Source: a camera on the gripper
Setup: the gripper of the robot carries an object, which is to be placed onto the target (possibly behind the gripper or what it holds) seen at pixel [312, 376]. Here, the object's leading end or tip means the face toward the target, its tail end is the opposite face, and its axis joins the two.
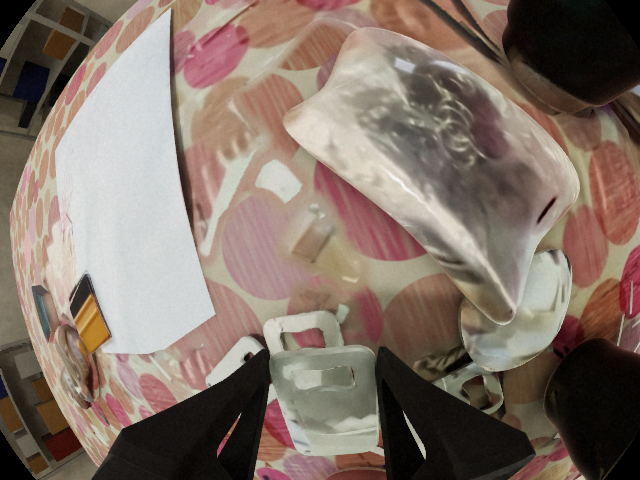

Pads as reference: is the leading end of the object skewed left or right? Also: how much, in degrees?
Unclear from this view: probably between 8° left and 20° right. I'd look again from closer, or from another side.
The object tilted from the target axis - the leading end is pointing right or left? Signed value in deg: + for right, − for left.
-13
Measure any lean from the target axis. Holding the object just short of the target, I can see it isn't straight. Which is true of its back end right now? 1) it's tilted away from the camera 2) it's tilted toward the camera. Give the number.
1
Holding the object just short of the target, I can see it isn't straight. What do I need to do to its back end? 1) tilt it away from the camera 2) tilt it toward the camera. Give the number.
2
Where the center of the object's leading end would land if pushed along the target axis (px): (339, 380)
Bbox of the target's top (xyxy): [262, 312, 361, 424]
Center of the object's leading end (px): (330, 409)
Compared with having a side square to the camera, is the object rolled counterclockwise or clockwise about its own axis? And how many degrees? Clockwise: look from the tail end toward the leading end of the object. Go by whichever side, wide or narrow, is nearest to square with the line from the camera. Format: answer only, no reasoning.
Counterclockwise, 7°
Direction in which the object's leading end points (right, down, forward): [0.04, -0.18, 0.98]
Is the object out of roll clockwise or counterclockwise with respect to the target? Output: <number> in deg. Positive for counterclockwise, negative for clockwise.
-8
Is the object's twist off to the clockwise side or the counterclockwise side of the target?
clockwise
